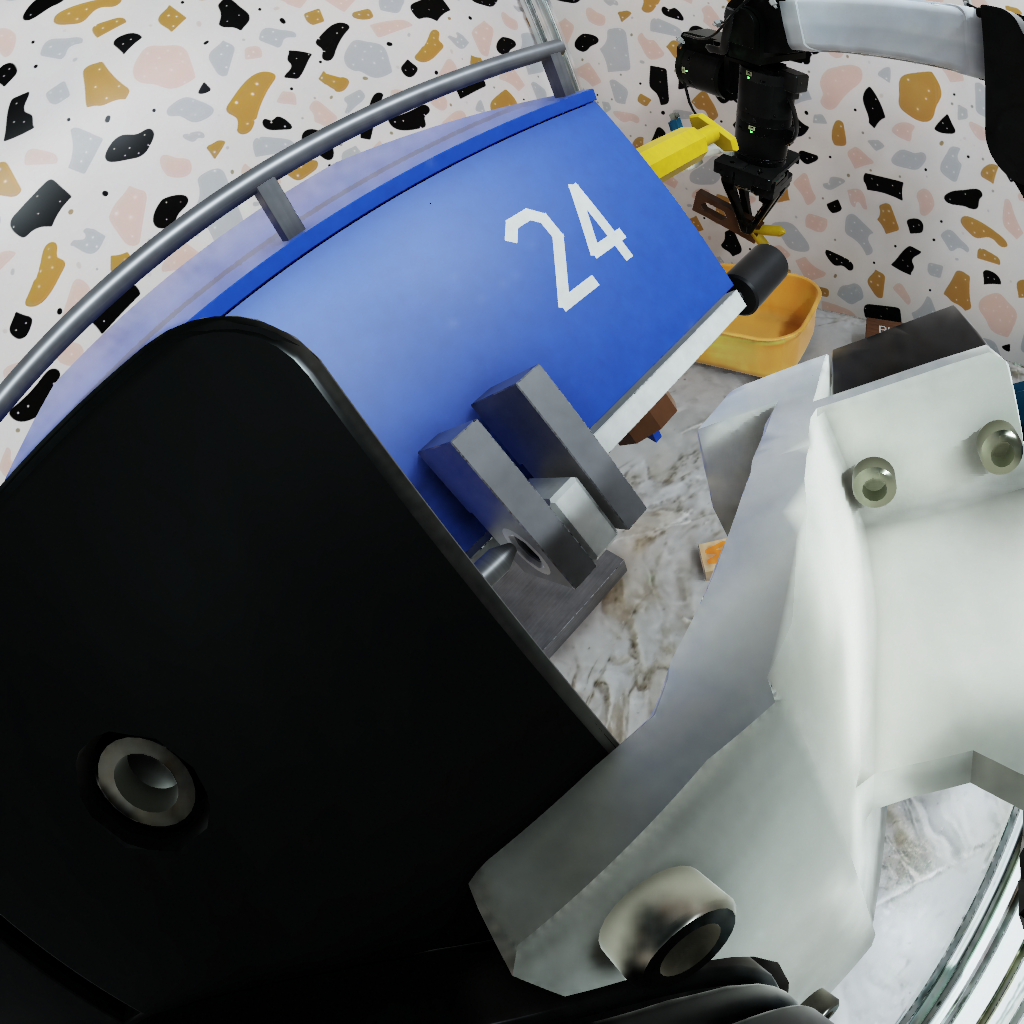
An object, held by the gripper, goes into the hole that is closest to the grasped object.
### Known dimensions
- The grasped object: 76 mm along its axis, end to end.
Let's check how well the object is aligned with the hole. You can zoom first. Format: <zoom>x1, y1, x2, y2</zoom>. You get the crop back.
<zoom>460, 510, 560, 610</zoom>
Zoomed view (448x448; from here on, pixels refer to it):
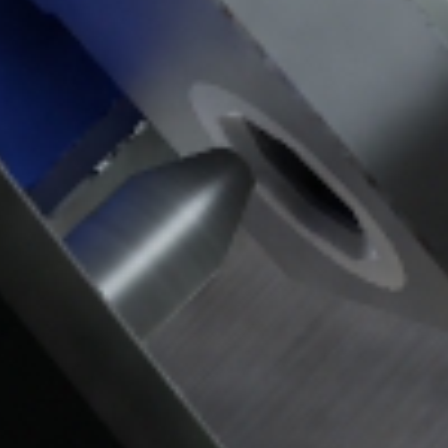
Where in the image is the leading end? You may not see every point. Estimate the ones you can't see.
[239, 162]
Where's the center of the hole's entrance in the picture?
[296, 186]
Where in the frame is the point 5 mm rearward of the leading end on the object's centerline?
[174, 223]
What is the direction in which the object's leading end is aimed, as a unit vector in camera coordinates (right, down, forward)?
[0.69, -0.63, 0.35]
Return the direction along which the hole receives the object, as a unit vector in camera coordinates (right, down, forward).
[0.68, -0.68, 0.26]
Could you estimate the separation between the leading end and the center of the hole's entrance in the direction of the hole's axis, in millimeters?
1.7 mm
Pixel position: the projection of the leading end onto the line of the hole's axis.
[275, 208]
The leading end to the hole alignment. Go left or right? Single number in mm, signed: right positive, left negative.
3.1
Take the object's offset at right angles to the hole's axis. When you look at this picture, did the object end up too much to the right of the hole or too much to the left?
left
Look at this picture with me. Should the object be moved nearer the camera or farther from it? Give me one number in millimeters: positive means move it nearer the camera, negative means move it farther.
-2.0 mm
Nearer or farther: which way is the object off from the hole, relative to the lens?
Nearer
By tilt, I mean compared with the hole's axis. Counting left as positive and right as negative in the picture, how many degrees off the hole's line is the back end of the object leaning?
2.4°
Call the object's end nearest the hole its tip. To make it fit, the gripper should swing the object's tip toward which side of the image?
Left
